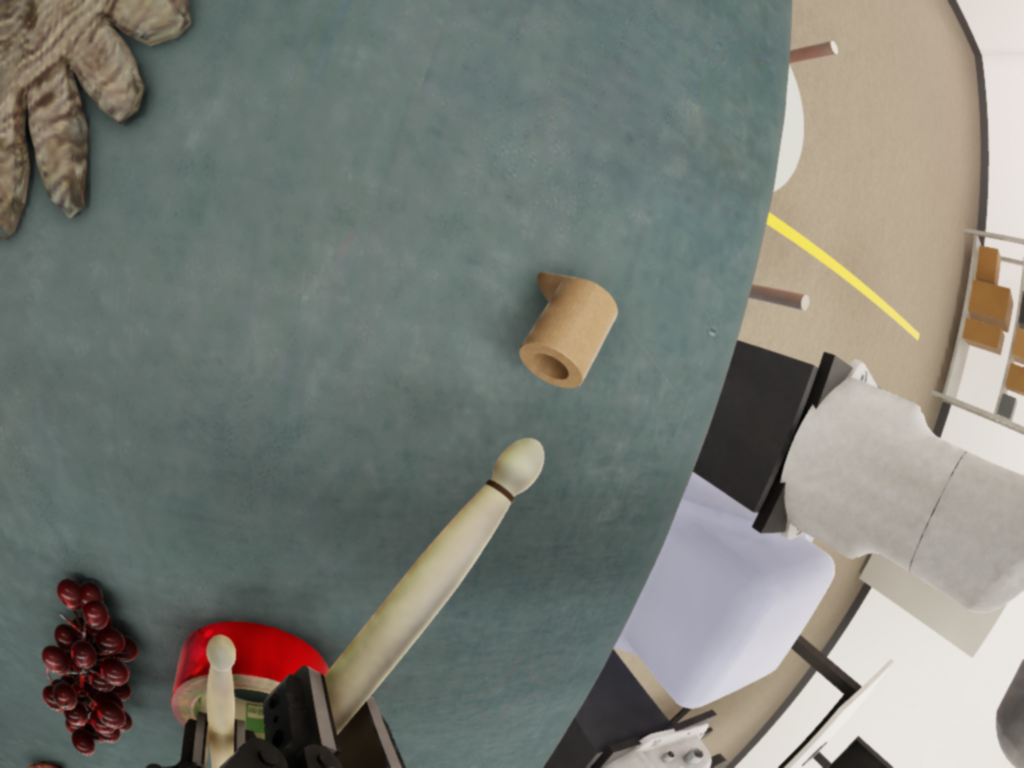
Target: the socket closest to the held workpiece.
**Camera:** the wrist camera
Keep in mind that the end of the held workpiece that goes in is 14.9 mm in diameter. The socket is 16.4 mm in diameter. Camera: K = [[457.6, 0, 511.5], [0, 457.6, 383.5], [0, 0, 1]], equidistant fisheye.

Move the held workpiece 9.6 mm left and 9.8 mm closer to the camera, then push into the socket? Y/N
No. That move goes the wrong way. Swing the held workpiece's rear end 7° right, pivoting on its leading end. Shift the held workpiece 9.6 mm left and 9.8 mm farther from the camera. Then guide it straight in.
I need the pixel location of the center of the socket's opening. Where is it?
(550, 366)
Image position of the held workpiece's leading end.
(537, 441)
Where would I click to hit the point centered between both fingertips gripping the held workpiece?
(326, 709)
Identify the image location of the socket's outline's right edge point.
(568, 376)
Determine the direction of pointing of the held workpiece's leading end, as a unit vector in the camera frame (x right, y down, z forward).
[0.58, -0.73, 0.36]
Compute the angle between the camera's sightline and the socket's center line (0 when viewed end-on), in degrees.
63
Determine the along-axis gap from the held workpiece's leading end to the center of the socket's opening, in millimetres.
33.5
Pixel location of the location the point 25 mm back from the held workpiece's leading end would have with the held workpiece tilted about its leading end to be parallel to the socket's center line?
(503, 502)
